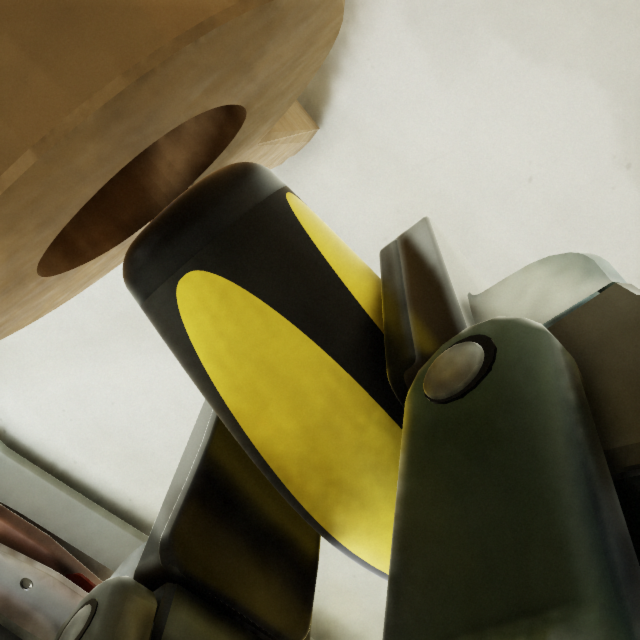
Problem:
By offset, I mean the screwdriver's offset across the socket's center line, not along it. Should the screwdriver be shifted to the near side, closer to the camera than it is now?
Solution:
Yes
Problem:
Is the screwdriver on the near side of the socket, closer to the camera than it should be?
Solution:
No
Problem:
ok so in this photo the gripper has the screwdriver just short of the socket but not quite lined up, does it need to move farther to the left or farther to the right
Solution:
farther to the left
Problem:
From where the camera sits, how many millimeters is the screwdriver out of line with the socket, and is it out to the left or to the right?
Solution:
2 mm, to the right
